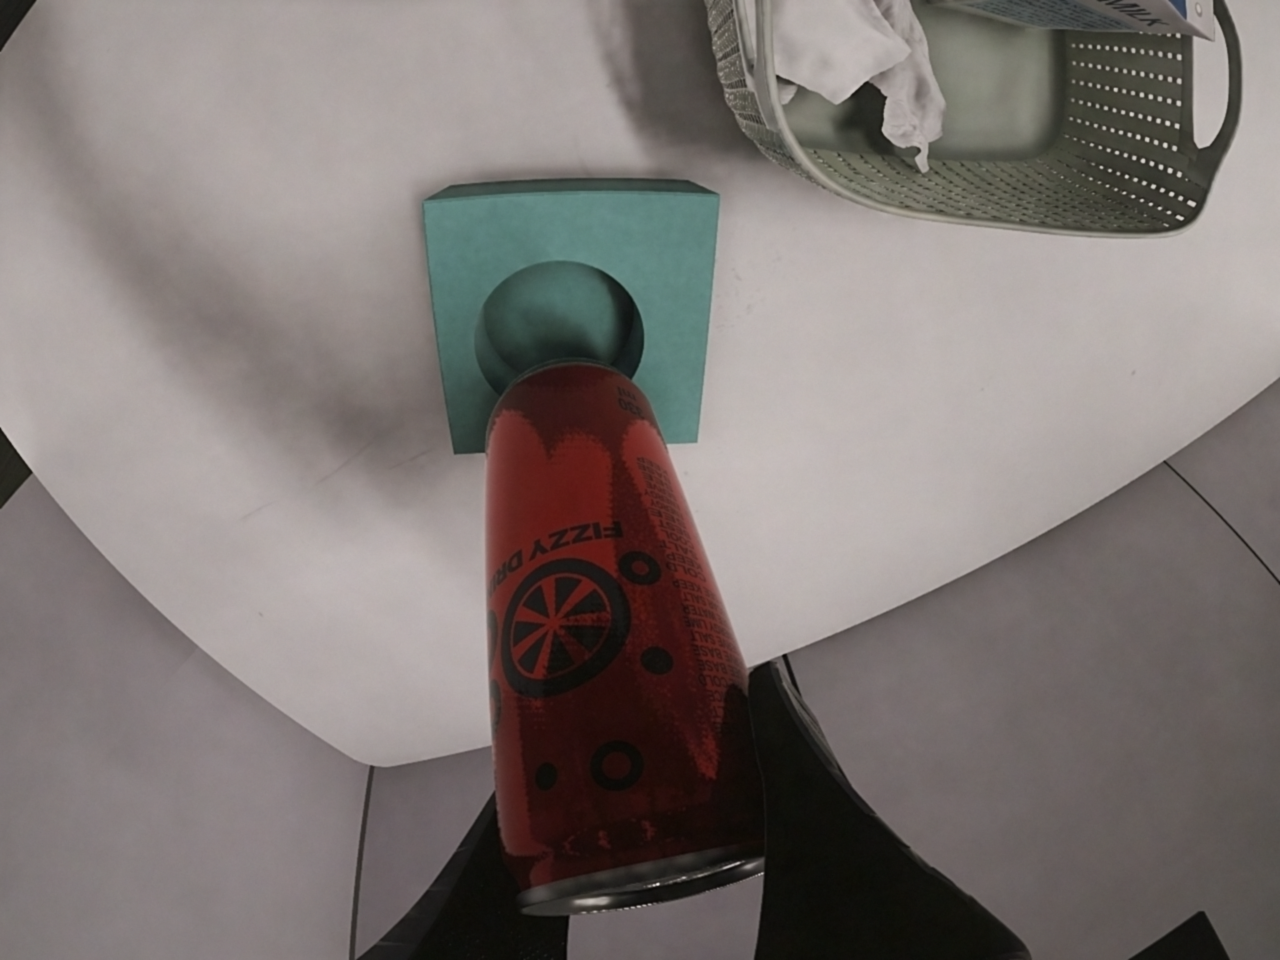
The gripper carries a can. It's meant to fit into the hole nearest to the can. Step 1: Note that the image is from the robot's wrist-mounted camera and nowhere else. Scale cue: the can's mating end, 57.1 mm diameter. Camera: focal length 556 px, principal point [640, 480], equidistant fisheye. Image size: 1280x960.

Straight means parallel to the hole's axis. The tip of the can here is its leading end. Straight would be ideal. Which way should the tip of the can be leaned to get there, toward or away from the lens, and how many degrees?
Away from the lens, 5.4°
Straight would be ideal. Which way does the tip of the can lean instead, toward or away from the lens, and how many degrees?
Toward the lens, 5.4°
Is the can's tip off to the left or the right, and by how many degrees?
The left, 4.0°
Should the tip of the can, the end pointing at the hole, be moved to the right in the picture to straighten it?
Yes
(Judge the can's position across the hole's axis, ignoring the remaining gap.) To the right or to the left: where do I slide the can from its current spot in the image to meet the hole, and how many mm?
To the left, 2.6 mm
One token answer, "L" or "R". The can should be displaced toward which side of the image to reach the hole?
L
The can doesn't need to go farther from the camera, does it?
No, it doesn't.
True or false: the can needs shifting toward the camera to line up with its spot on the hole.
True
